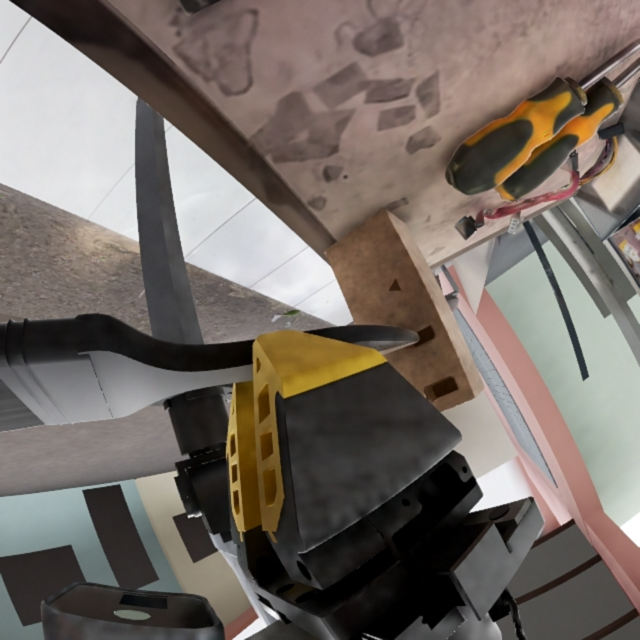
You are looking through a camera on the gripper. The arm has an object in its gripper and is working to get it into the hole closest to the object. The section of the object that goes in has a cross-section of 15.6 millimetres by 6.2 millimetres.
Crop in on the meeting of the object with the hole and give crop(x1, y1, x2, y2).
crop(350, 260, 470, 380)
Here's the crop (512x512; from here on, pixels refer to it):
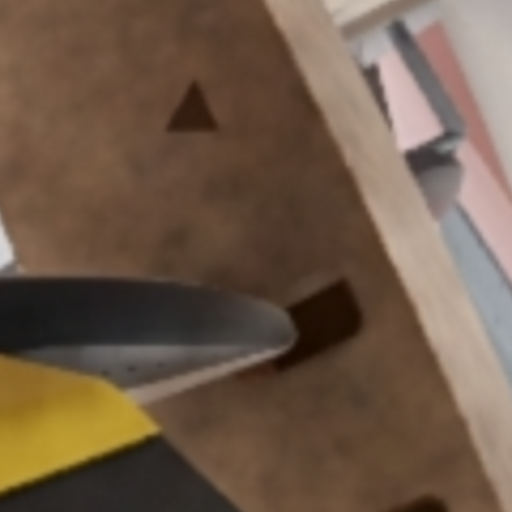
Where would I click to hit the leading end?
(285, 328)
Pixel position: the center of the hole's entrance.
(290, 326)
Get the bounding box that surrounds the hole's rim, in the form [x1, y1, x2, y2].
[215, 260, 369, 391]
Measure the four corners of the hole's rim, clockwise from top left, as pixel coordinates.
(215, 324), (338, 260), (369, 328), (243, 391)
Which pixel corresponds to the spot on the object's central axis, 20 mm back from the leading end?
(176, 345)
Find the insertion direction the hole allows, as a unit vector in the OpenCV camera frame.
[0.60, 0.03, 0.80]
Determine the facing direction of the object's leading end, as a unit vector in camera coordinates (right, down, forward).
[0.83, -0.07, 0.55]
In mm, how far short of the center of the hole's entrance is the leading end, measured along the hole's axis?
2.3 mm
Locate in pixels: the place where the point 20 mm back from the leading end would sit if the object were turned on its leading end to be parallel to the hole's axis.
(226, 331)
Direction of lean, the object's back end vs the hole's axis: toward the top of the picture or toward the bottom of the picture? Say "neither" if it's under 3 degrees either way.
Down
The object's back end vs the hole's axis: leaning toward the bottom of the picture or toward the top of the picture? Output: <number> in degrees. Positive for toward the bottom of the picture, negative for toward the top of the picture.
+4
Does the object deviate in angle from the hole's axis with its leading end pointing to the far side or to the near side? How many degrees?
Near side, 20 degrees
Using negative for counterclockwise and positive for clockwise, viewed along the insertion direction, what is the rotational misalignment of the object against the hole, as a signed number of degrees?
-6°
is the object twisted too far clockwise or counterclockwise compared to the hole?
counterclockwise
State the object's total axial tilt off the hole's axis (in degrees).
21 degrees
